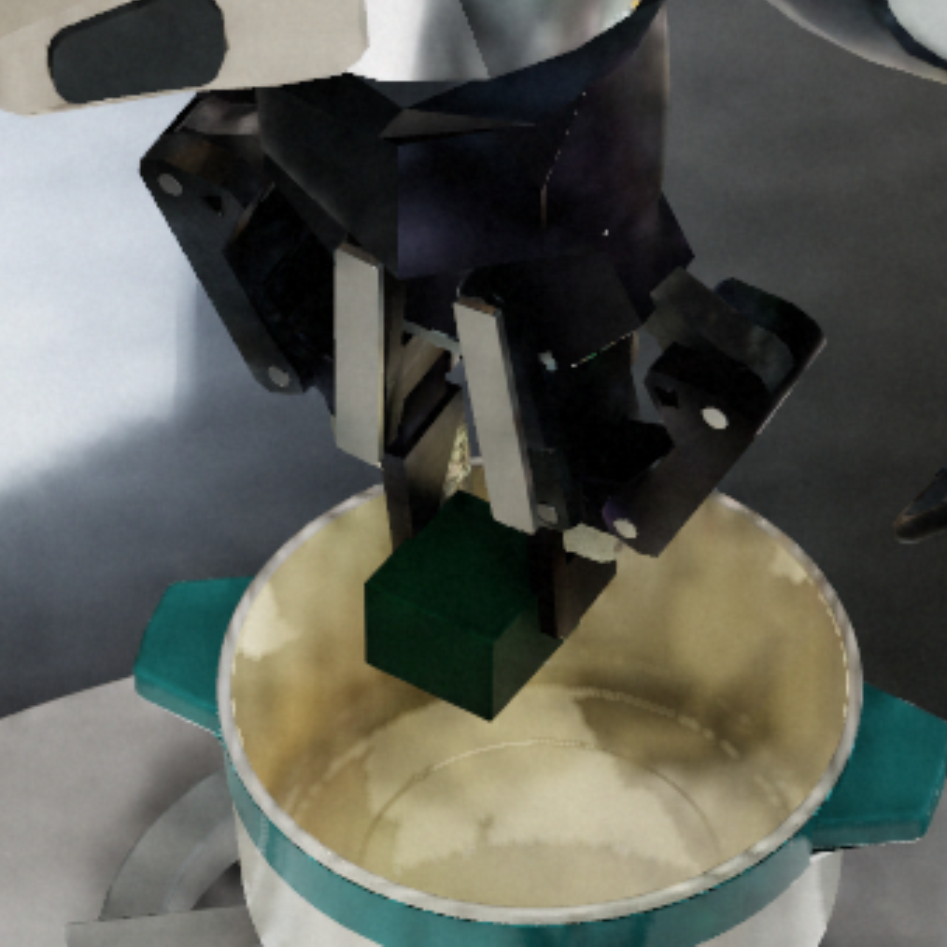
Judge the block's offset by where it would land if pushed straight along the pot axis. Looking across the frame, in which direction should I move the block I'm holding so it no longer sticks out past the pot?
To the right.
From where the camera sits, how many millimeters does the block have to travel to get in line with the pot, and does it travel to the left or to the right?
13.0 mm, to the right
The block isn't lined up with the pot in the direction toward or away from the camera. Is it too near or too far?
Too far
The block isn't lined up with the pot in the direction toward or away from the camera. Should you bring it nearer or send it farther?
Nearer
